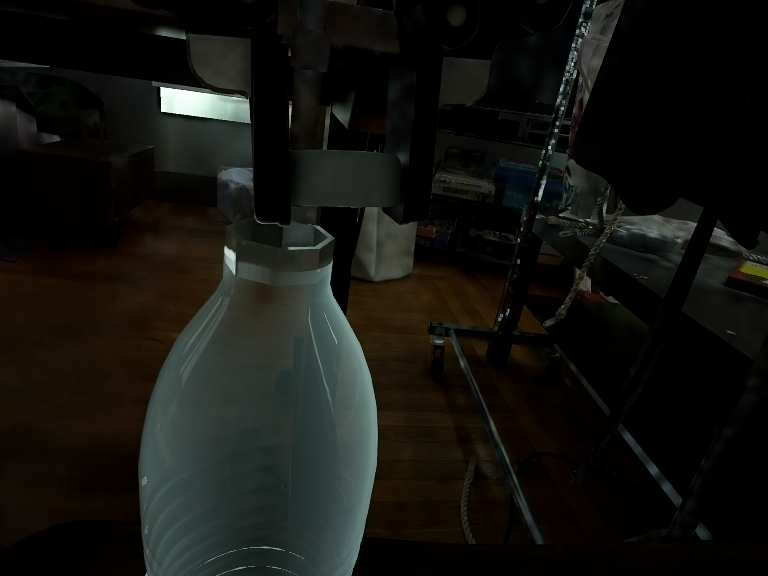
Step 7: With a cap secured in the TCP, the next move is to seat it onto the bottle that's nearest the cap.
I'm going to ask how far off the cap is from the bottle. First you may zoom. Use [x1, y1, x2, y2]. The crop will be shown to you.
[130, 80, 430, 380]
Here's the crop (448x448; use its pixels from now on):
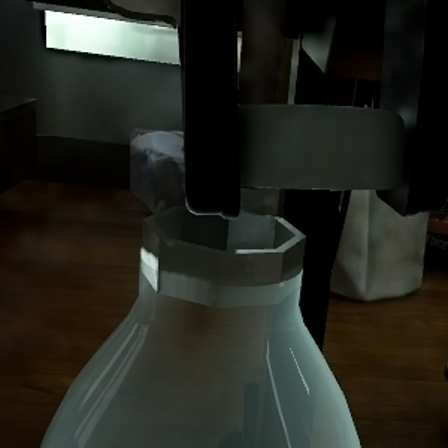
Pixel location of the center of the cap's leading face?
[312, 186]
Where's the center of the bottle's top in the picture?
[225, 227]
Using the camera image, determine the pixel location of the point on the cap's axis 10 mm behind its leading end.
[313, 123]
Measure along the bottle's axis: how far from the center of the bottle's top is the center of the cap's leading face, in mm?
6.1 mm
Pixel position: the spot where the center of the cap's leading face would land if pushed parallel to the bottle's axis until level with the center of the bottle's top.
[308, 221]
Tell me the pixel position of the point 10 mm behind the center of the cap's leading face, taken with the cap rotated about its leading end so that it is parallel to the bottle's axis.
[319, 124]
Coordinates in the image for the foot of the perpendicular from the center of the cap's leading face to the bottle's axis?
[228, 188]
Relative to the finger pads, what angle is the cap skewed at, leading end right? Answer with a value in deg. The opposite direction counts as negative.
0
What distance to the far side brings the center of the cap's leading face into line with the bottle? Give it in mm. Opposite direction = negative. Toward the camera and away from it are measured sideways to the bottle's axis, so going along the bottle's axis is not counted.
-8.1
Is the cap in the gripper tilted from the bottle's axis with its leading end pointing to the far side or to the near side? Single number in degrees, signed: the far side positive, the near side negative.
-12
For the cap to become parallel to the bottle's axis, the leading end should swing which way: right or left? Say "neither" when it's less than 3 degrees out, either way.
Left
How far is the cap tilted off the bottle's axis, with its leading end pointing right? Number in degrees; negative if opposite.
5
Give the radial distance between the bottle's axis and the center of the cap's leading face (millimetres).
15.3
